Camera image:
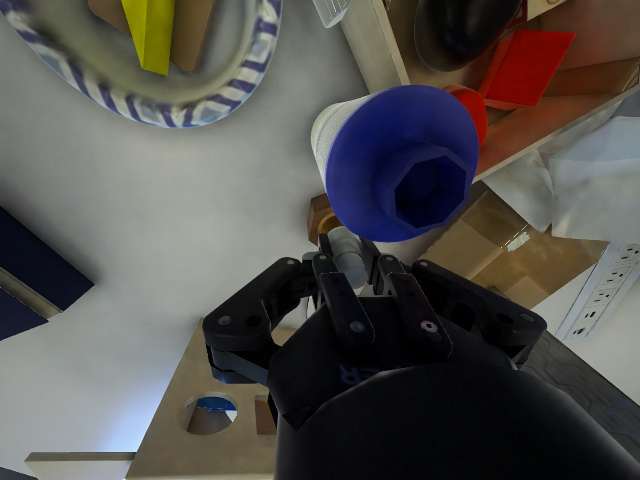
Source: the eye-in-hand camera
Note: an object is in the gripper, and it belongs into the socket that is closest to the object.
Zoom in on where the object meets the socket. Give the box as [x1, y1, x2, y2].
[290, 180, 400, 290]
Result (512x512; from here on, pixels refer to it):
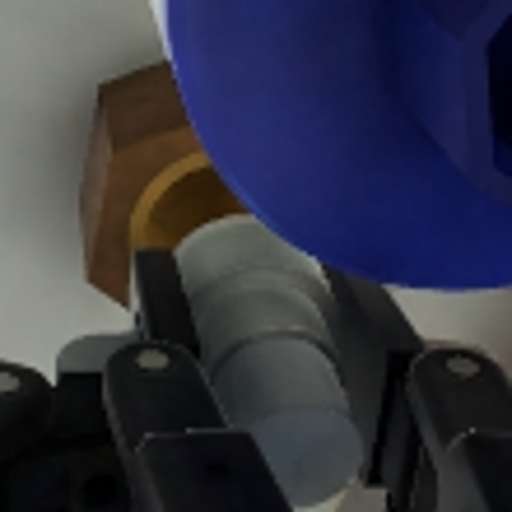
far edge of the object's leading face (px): (262, 354)
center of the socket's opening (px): (221, 236)
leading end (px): (239, 289)
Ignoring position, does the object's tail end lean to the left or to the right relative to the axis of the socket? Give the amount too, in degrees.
left, 1°
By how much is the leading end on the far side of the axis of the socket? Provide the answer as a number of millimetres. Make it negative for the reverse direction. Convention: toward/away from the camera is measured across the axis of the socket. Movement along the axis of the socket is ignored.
-0.5
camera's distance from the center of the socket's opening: 19.6 cm
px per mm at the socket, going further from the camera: 4.7
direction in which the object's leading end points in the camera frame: [-0.07, -0.45, 0.89]
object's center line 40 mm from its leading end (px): (284, 424)
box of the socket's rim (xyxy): [144, 164, 298, 303]
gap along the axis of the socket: 20.8 mm
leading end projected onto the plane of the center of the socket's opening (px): (219, 233)
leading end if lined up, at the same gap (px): (240, 291)
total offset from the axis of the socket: 0.5 mm
